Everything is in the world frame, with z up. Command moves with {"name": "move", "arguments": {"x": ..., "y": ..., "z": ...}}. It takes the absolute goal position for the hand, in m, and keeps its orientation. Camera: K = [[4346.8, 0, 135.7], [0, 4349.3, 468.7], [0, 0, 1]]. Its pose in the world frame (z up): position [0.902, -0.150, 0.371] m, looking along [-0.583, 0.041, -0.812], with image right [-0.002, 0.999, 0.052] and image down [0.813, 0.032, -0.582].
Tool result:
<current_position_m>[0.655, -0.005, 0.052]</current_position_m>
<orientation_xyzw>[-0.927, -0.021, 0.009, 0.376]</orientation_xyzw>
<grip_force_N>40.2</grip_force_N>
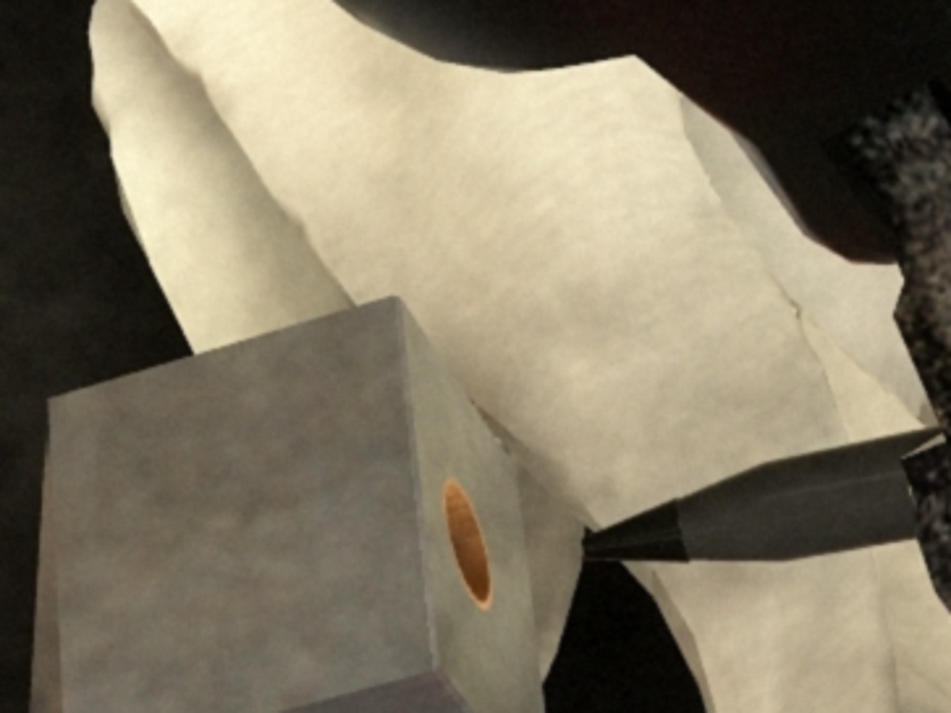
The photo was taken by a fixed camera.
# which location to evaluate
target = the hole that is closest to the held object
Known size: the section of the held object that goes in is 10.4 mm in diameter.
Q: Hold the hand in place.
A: {"name": "move", "arguments": {"x": 0.655, "y": -0.005, "z": 0.052}}
